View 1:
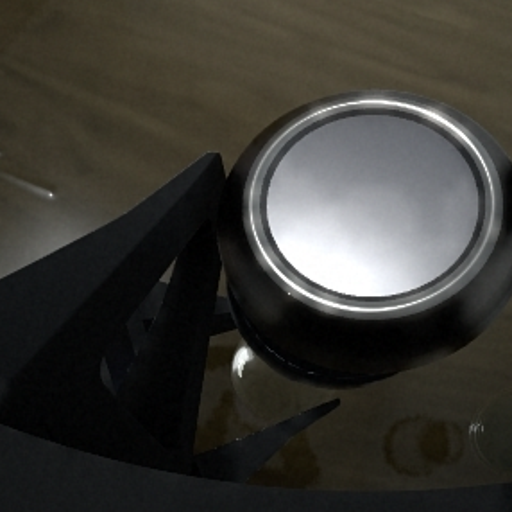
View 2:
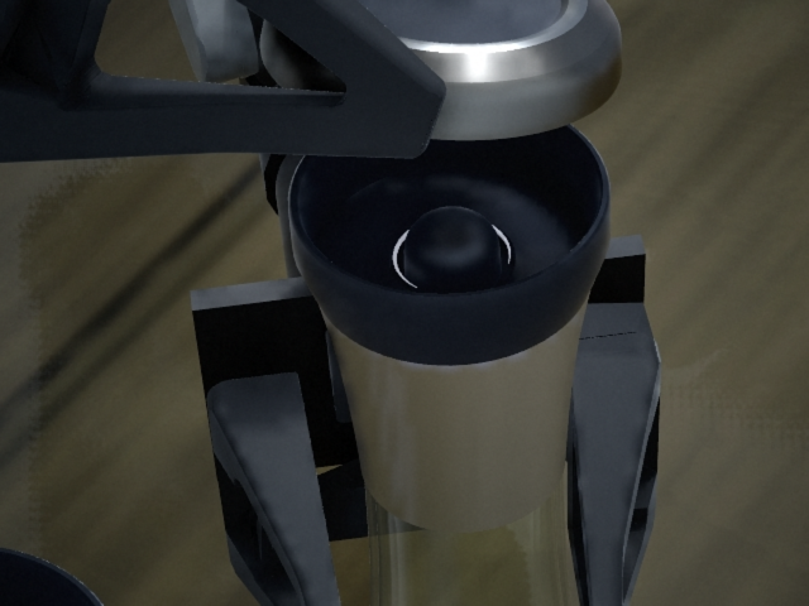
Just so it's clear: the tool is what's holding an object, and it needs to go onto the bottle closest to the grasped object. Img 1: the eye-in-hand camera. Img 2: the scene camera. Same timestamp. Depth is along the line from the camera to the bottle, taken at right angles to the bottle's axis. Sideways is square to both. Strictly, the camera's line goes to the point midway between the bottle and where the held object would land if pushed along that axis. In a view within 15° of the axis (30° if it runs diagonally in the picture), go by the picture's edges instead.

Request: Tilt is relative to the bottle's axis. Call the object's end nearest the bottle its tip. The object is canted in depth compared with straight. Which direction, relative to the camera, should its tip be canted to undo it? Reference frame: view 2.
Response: Away from the camera

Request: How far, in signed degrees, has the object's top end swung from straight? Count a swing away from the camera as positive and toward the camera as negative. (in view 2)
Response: +12°

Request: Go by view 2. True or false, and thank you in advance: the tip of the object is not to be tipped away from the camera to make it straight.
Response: False

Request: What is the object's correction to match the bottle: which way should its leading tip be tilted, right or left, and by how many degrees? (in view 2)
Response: Right, 7 degrees

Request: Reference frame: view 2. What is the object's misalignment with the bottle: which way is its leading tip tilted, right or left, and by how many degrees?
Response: Left, 7 degrees
